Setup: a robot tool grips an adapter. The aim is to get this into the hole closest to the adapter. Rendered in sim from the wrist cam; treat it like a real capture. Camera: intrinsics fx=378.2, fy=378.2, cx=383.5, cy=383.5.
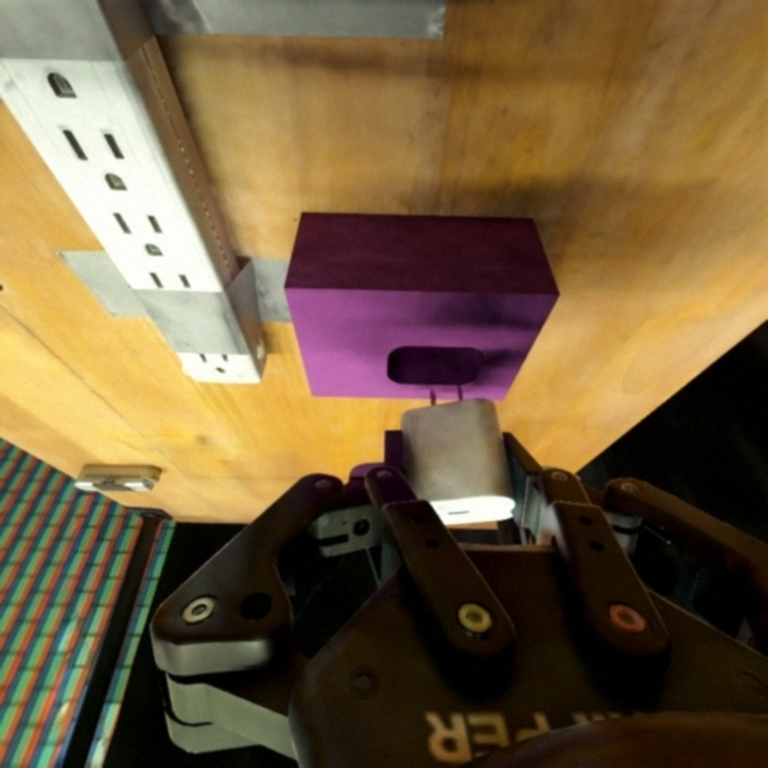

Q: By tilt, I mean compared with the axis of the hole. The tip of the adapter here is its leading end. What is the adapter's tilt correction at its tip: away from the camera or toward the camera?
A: The tip needs 2° toward the camera.
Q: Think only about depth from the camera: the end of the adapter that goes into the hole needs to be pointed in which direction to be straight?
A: Toward the camera
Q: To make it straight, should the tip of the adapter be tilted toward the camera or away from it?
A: The tip should be tilted 2° toward the camera.
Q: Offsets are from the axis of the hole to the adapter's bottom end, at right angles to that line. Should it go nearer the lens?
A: Yes
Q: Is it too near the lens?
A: No
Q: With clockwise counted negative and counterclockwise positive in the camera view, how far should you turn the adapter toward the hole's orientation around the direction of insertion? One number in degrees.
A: -20°
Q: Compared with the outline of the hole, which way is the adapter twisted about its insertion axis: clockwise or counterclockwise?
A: It's twisted counterclockwise.
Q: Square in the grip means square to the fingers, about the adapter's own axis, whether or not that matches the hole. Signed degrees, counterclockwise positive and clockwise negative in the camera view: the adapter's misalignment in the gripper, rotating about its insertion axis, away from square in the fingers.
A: 20°
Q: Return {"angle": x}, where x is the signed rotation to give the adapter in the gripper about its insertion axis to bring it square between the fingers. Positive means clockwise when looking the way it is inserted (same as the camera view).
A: {"angle": 20}
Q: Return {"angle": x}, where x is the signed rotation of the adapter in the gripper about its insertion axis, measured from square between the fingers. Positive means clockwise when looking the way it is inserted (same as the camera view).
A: {"angle": -20}
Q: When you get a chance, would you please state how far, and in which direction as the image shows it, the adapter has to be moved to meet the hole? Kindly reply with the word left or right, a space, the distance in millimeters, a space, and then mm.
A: left 5 mm
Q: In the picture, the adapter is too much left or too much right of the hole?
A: Too much right
